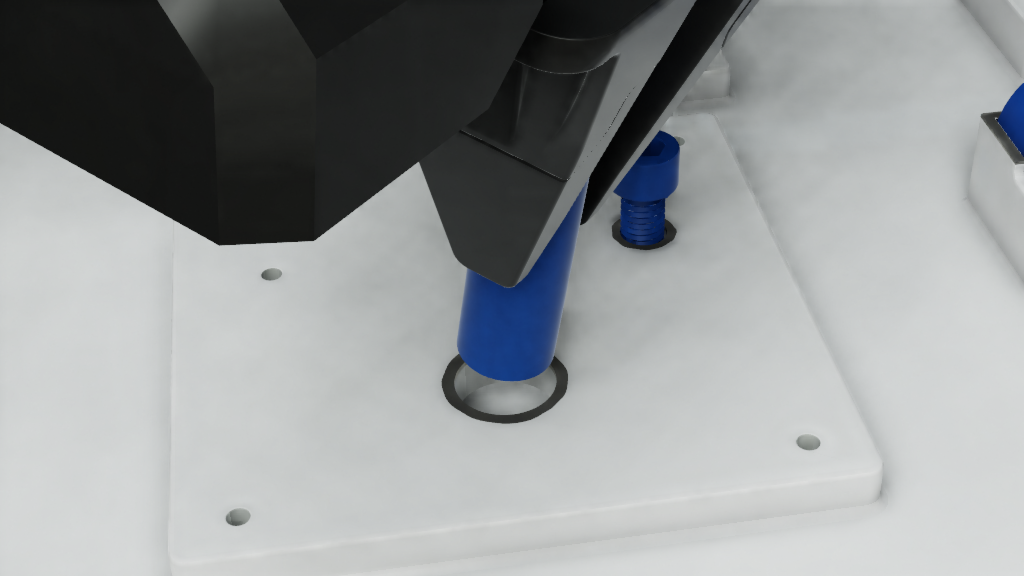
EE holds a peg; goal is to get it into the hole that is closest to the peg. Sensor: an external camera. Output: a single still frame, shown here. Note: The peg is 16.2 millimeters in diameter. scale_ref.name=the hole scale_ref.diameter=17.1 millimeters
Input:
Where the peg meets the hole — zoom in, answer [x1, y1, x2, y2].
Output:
[380, 270, 590, 480]
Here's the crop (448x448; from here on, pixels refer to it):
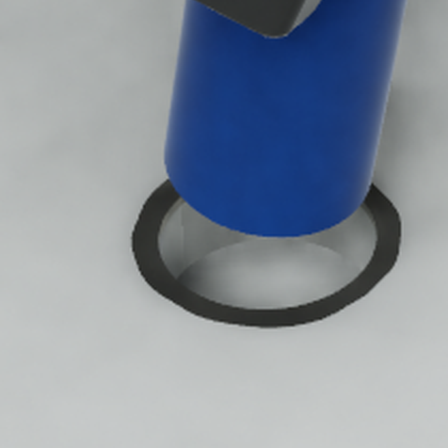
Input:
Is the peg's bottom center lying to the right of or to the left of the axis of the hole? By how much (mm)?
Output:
right, 0.2 mm
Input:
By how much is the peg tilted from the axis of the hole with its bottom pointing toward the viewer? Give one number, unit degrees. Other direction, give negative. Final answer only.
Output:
-6
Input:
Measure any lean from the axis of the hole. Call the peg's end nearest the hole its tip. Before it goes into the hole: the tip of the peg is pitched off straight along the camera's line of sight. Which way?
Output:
Away from the lens
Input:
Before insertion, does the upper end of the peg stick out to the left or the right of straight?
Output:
right
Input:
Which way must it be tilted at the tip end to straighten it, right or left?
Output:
right
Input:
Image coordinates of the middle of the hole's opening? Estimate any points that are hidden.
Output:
x=267, y=236
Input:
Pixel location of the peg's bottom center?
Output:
x=267, y=166
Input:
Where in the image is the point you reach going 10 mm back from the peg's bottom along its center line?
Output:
x=283, y=72
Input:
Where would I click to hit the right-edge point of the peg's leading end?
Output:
x=371, y=172
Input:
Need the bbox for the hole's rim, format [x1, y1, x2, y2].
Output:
[158, 167, 376, 308]
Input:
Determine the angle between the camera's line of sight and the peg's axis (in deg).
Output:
46 degrees
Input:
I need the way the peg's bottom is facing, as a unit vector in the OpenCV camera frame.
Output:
[-0.12, 0.73, 0.67]
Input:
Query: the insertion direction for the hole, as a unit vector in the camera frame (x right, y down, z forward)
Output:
[0.03, 0.79, 0.61]
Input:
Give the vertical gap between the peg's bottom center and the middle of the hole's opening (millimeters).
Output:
7.1 mm
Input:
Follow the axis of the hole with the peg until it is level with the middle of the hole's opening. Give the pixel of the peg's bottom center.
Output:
x=270, y=236
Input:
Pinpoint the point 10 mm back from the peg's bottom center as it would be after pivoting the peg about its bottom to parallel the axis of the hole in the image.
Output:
x=263, y=63
